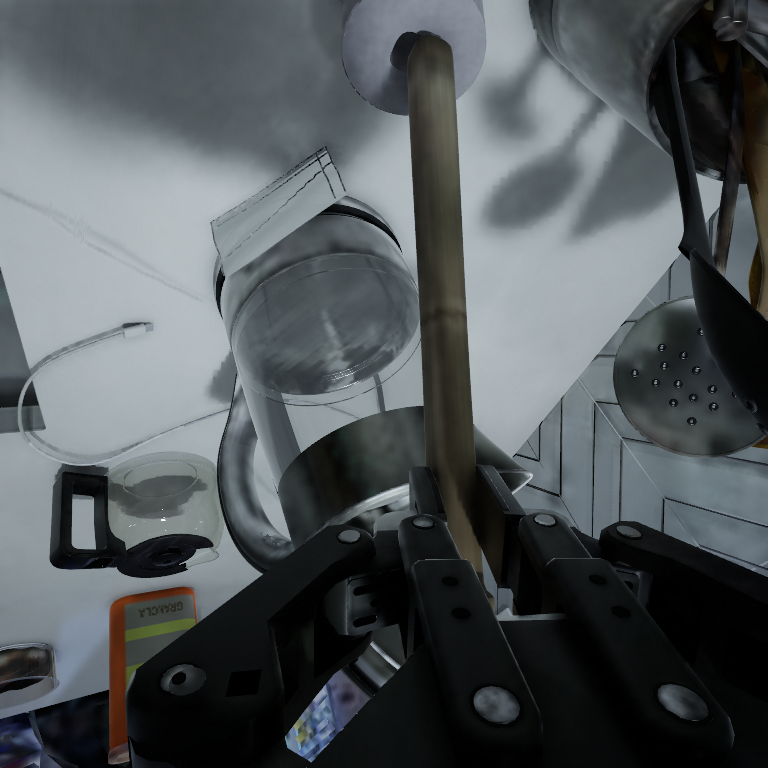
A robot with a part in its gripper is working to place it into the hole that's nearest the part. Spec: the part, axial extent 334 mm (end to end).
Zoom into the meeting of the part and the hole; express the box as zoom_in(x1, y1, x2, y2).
zoom_in(280, 0, 510, 230)
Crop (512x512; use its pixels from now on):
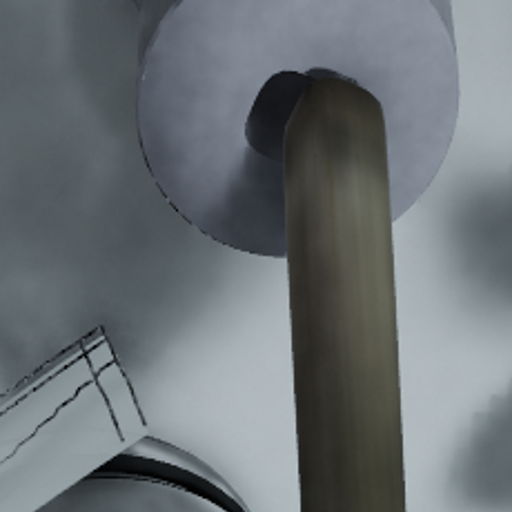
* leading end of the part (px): x=333, y=114
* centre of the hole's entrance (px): x=296, y=122
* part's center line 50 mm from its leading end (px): x=341, y=298
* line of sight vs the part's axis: 37 degrees
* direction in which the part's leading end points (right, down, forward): [0.00, -0.94, 0.35]
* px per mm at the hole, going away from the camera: 4.6
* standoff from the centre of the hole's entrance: 3.8 mm
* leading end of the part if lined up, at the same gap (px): x=296, y=134
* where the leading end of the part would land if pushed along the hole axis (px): x=332, y=102
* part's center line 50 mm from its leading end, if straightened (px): x=341, y=294

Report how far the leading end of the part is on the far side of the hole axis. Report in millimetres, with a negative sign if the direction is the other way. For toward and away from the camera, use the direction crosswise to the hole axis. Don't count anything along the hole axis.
-3.5

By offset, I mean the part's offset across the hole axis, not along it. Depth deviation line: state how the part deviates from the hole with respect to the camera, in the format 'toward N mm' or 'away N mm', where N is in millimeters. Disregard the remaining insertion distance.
toward 3.5 mm

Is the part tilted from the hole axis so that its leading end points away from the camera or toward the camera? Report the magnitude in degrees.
toward, 1 degree
